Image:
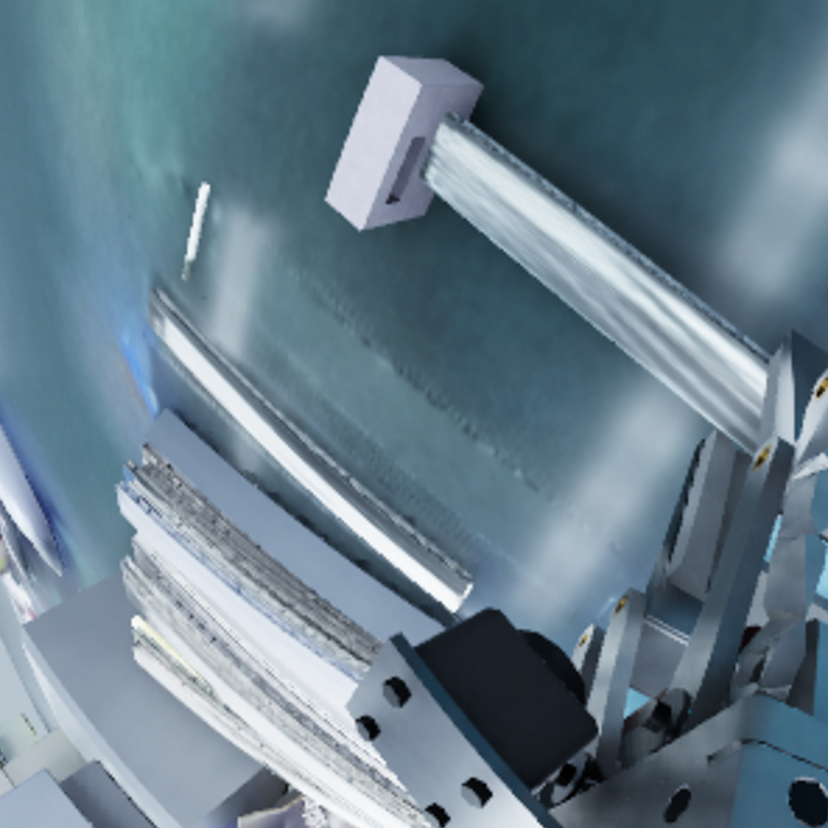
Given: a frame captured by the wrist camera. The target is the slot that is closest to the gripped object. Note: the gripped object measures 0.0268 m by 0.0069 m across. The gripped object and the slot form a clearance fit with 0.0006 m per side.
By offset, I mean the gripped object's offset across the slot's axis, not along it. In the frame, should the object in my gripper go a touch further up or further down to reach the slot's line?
down

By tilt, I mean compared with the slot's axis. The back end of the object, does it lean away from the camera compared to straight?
No

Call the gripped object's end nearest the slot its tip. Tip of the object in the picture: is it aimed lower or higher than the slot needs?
higher
